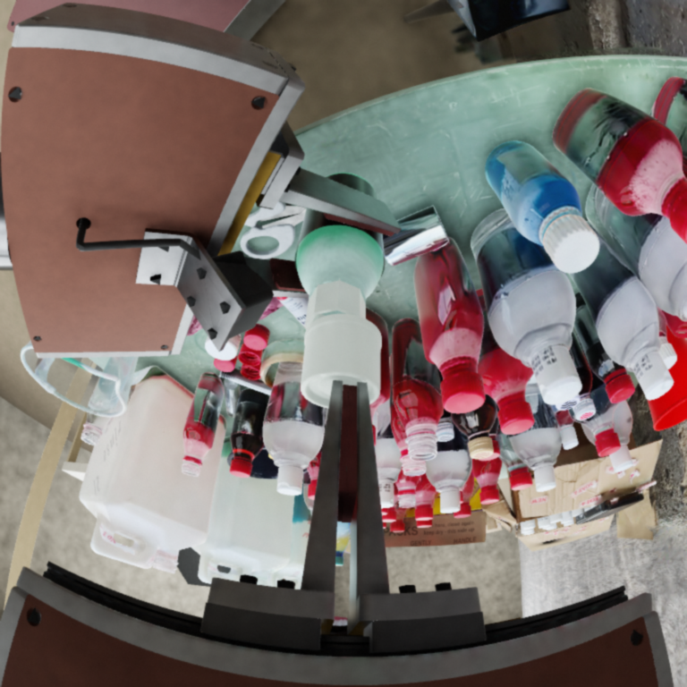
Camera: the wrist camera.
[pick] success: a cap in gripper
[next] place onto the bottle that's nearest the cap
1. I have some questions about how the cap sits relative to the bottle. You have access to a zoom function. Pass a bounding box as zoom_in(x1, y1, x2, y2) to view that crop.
zoom_in(300, 260, 450, 410)
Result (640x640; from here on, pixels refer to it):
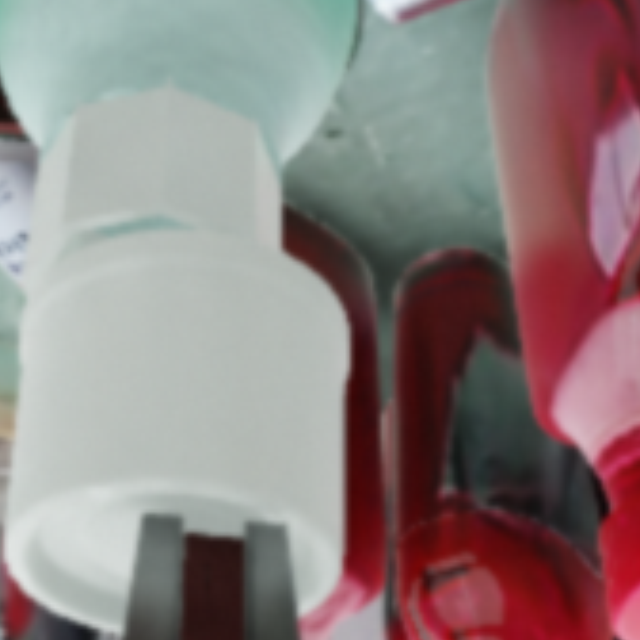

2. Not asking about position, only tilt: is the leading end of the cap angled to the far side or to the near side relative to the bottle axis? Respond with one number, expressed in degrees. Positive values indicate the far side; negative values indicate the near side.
-3

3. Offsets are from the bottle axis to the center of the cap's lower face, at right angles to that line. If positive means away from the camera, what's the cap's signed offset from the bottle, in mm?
-2 mm

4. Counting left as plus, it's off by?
-3 mm
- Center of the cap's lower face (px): (185,327)
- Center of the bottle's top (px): (152,297)
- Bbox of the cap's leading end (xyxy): [23, 219, 349, 418]
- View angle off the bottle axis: 48°
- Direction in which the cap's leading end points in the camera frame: [0.04, -0.81, 0.59]
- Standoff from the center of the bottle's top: 5 mm
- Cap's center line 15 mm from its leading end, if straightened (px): (180,456)
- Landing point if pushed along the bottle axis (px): (187,286)
